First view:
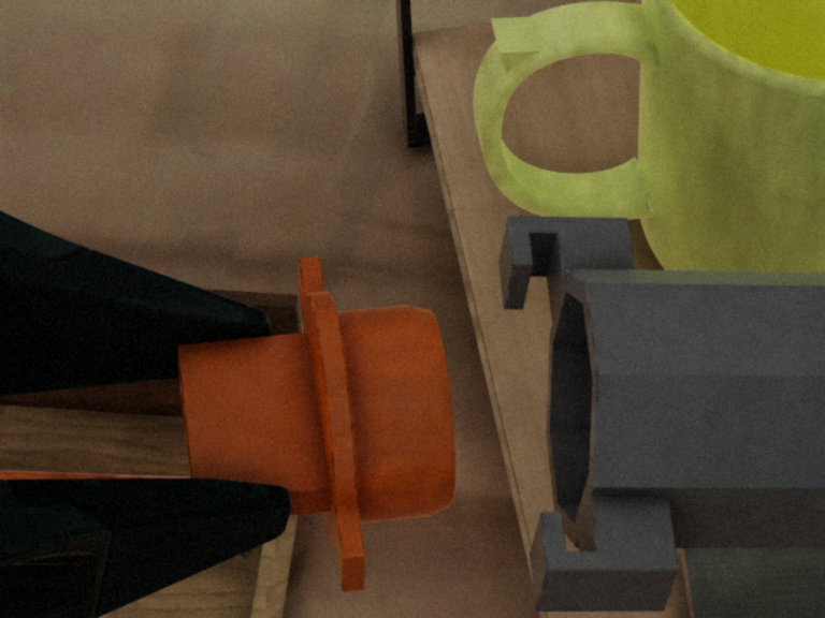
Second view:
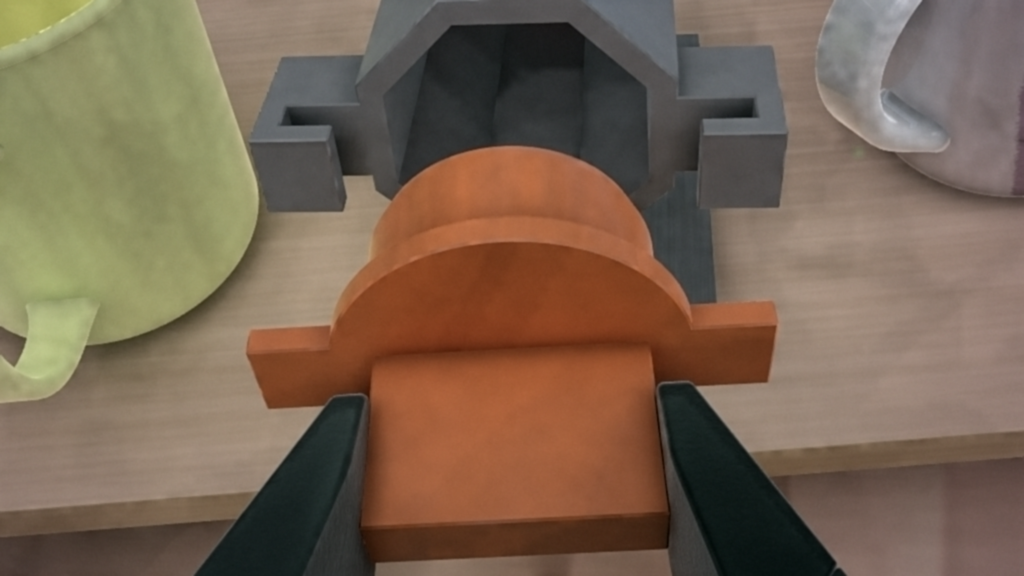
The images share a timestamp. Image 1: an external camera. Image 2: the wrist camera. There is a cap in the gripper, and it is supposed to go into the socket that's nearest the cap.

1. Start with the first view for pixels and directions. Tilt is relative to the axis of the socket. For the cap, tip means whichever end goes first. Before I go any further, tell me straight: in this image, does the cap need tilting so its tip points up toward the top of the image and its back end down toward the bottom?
No
